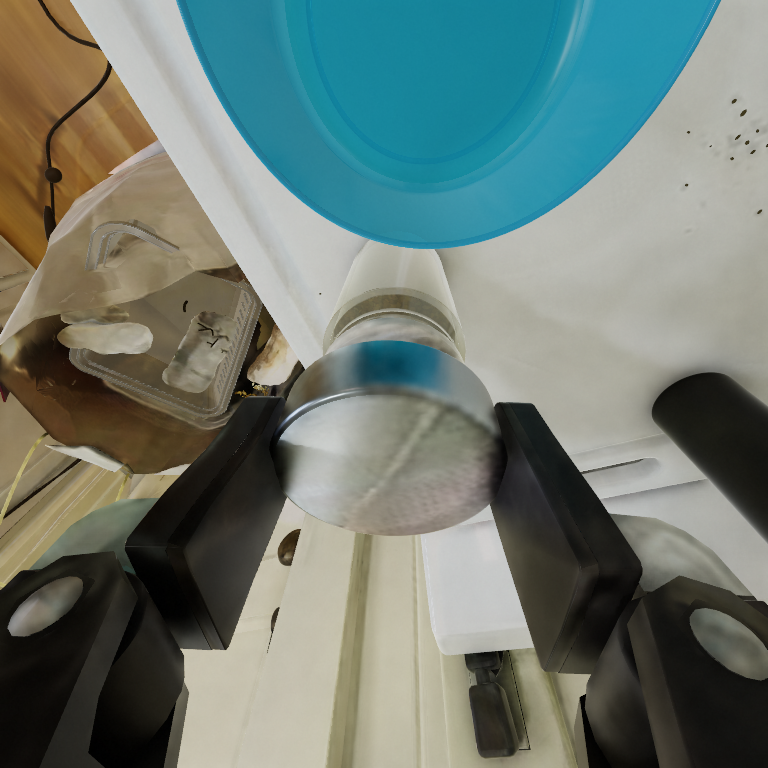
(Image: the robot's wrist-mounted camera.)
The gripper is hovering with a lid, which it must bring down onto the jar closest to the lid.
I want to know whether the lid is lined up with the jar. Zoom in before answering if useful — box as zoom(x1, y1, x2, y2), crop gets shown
zoom(210, 270, 500, 560)
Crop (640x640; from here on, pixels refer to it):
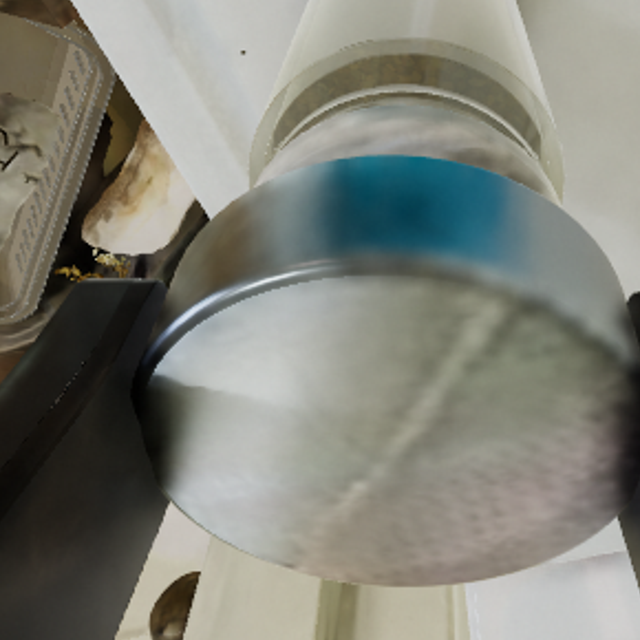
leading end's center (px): x=395, y=342
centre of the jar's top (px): x=401, y=279
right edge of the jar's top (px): x=571, y=287
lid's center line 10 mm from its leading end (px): x=391, y=424
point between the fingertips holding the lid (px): x=395, y=356
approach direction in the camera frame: [0.04, -0.58, 0.81]
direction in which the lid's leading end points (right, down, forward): [0.05, -0.63, 0.77]
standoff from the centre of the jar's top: 12.7 mm
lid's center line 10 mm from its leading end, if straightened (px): x=391, y=419
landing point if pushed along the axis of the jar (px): x=399, y=267
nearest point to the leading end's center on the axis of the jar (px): x=398, y=356

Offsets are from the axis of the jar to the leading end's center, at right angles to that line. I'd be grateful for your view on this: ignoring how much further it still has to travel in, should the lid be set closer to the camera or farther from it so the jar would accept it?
farther

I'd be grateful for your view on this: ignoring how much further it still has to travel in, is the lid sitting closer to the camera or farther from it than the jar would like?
closer

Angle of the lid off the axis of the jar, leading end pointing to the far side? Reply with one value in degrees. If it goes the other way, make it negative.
-3.8

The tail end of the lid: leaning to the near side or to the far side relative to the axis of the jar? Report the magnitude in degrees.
far side, 3.8°
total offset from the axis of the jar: 1.8 mm
